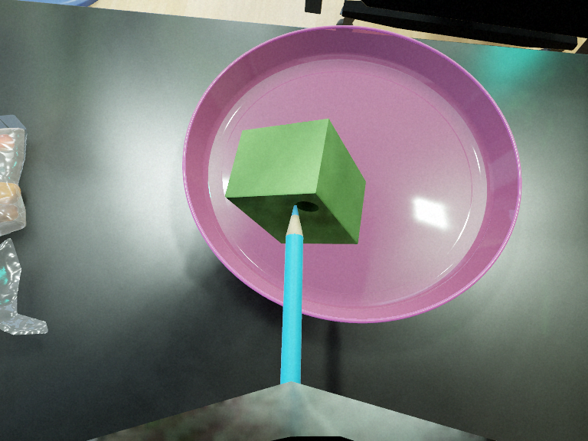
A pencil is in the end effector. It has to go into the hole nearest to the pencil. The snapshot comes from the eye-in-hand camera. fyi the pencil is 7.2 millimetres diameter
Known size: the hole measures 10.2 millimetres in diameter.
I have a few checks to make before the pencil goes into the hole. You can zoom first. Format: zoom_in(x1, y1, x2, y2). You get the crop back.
zoom_in(260, 180, 360, 280)
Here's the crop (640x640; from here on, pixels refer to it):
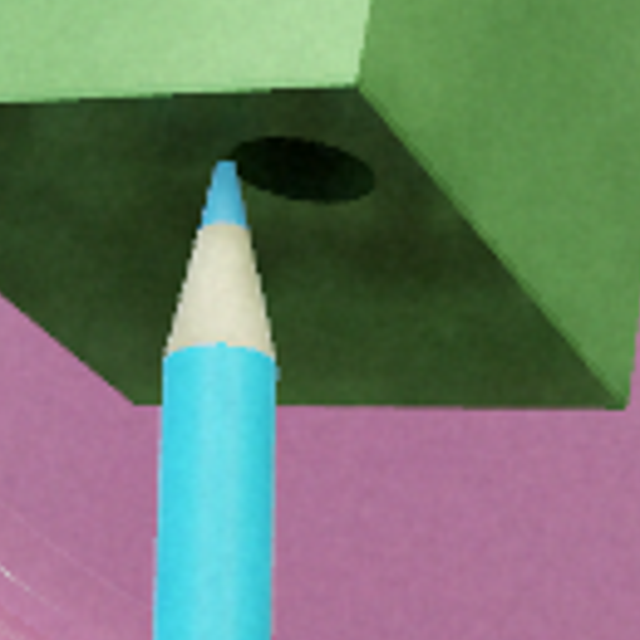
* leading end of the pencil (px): (225, 160)
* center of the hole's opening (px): (302, 171)
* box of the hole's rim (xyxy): [228, 137, 376, 203]
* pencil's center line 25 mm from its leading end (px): (215, 521)
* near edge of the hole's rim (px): (308, 140)
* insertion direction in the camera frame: [0.18, -0.91, 0.38]
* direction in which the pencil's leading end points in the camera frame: [0.03, -0.92, 0.40]
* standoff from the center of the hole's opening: 2.1 mm
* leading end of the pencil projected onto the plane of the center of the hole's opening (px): (231, 132)
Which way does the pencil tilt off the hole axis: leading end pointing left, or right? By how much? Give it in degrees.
left, 9°
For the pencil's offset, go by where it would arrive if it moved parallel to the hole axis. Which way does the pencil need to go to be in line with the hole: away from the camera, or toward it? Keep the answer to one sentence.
It needs to go away from the camera.
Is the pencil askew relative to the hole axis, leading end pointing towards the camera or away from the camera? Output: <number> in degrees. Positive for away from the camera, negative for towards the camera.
1
